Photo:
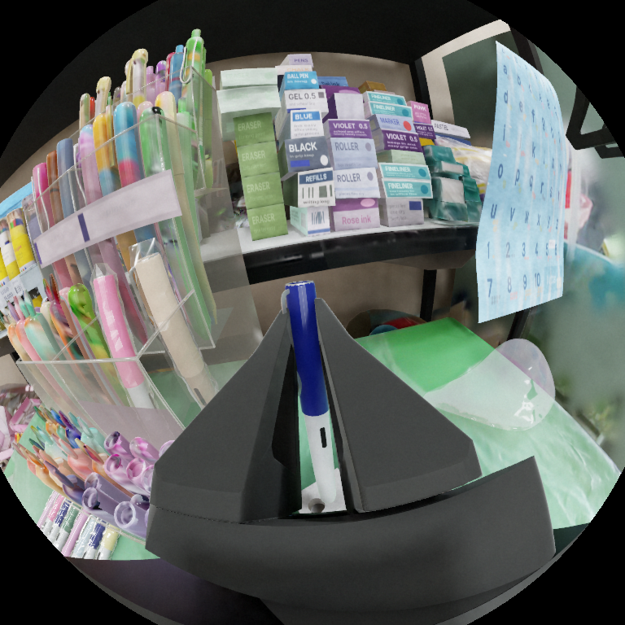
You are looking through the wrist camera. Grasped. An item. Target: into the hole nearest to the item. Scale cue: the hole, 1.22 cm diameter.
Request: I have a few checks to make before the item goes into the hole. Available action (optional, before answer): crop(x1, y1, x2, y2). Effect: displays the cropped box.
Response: crop(290, 450, 390, 550)
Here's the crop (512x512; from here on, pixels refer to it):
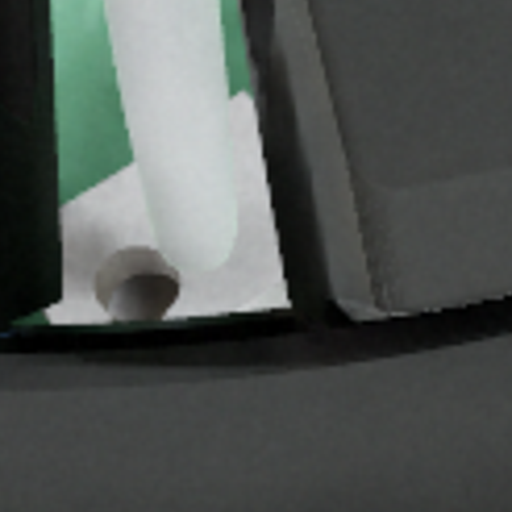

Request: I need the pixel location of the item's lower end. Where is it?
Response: (197, 250)

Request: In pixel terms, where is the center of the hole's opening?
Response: (137, 283)

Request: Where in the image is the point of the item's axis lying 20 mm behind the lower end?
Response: (185, 167)

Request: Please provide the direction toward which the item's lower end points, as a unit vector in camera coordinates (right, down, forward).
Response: [0.11, 0.97, 0.22]

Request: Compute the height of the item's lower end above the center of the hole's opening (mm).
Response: 16.9 mm

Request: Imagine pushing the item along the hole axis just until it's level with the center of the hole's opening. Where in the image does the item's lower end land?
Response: (205, 280)

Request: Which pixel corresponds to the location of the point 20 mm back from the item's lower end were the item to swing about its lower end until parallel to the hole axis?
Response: (185, 206)

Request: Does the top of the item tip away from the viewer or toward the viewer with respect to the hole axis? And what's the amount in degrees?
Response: away, 15°

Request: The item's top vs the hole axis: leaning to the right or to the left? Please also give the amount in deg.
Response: right, 5°

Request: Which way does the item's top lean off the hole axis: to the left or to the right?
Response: right

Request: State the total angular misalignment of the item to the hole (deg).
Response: 16°
